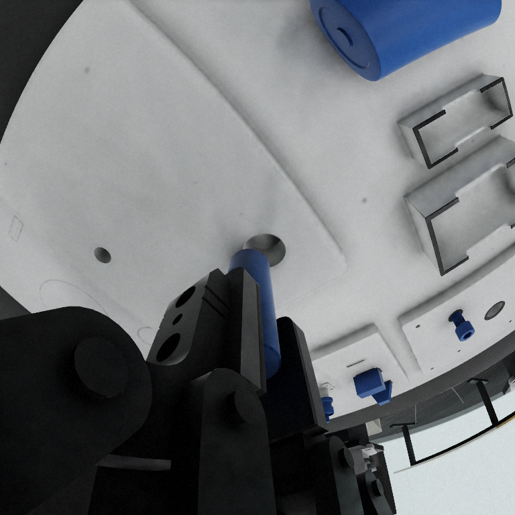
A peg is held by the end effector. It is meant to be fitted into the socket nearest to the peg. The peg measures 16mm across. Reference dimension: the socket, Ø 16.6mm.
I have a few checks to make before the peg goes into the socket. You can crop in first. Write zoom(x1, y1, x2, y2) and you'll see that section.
zoom(200, 210, 310, 320)
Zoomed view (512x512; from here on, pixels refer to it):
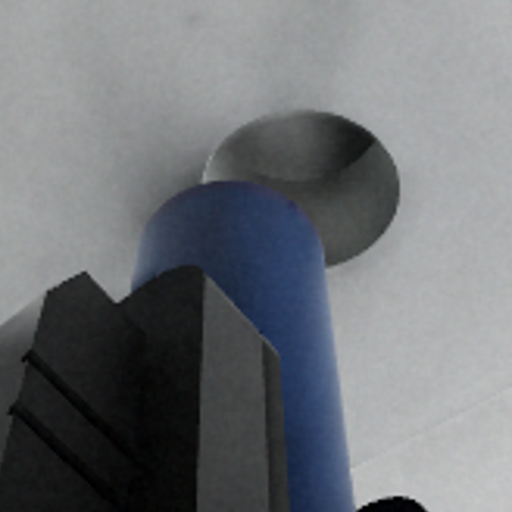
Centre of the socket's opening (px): (300, 194)
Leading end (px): (230, 263)
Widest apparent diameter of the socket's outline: 196 px
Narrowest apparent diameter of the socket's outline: 158 px
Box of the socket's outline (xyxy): [202, 111, 398, 270]
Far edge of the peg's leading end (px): (231, 343)
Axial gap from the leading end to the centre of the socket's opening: 4 mm
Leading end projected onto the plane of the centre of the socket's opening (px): (231, 231)
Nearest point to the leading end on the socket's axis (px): (301, 226)
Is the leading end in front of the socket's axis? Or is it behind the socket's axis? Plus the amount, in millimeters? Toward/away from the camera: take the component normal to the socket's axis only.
Behind, 4 mm
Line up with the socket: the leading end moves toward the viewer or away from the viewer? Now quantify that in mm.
Toward, 4 mm
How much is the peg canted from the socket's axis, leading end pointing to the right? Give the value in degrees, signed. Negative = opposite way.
-1
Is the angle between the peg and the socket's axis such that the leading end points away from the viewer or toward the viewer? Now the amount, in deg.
Away, 11 deg
